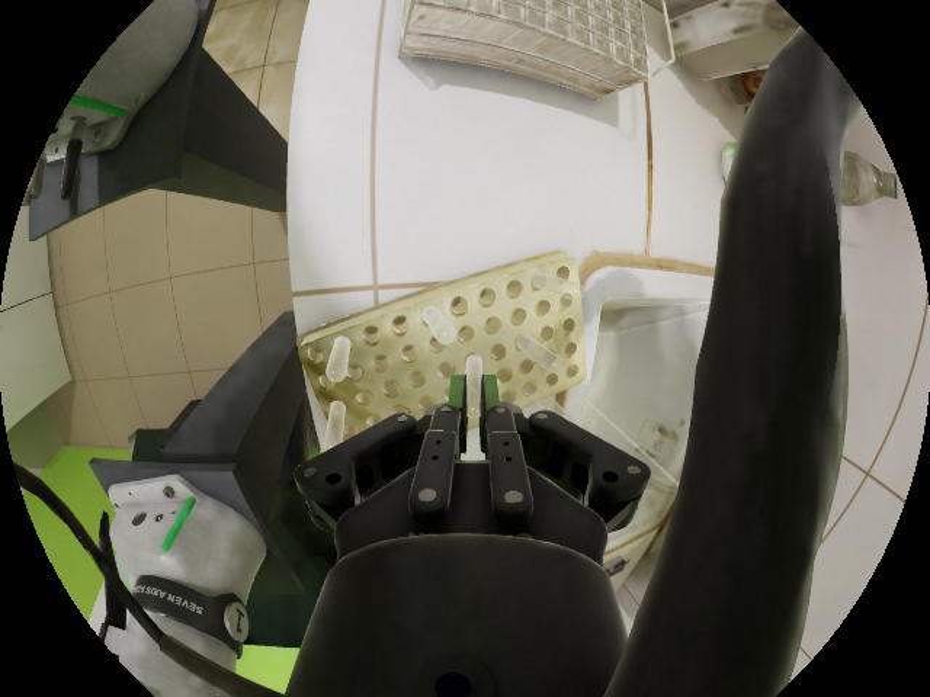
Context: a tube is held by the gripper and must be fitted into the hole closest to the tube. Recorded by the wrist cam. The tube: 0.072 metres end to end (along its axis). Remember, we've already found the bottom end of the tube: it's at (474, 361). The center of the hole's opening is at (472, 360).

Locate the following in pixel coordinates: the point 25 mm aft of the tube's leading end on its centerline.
(474, 376)

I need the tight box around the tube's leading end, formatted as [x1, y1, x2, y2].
[466, 354, 481, 368]

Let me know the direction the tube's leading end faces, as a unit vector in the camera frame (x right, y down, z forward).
[0.03, -0.34, 0.94]

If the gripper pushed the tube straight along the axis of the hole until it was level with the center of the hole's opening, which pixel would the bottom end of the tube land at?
(473, 360)

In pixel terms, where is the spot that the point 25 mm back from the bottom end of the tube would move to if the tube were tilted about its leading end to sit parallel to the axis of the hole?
(485, 375)

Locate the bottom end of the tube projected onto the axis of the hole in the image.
(473, 361)

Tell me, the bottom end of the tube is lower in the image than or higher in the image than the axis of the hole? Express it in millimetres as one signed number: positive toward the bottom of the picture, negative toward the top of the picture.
0

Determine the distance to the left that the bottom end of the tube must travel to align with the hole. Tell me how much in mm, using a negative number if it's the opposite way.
0

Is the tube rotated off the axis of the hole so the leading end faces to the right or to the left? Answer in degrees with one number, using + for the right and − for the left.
18
